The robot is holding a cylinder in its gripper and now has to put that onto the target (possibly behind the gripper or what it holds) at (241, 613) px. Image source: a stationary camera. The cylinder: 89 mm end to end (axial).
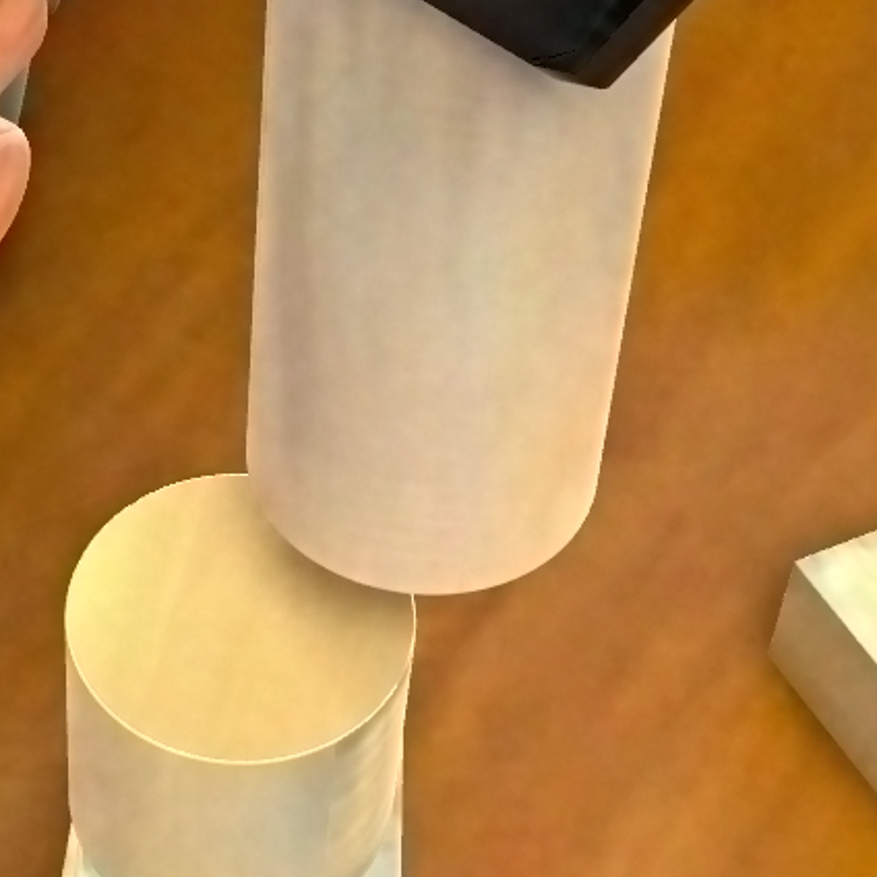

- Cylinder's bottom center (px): [422, 461]
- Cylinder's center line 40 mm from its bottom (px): [460, 112]
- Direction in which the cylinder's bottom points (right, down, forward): [-0.12, 0.64, 0.76]
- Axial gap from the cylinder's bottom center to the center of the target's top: 8.1 mm
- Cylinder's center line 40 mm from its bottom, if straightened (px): [462, 145]
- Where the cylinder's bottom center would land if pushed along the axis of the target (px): [415, 517]
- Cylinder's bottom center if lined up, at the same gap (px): [244, 558]
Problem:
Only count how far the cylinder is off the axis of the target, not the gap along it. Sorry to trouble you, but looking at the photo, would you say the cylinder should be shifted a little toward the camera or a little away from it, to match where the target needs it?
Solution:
toward
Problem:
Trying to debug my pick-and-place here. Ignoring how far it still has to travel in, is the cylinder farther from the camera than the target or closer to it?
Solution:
Farther
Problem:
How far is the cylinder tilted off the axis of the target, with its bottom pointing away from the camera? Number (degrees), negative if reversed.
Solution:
-5
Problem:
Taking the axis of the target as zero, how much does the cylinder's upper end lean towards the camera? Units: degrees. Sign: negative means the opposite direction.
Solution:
-5
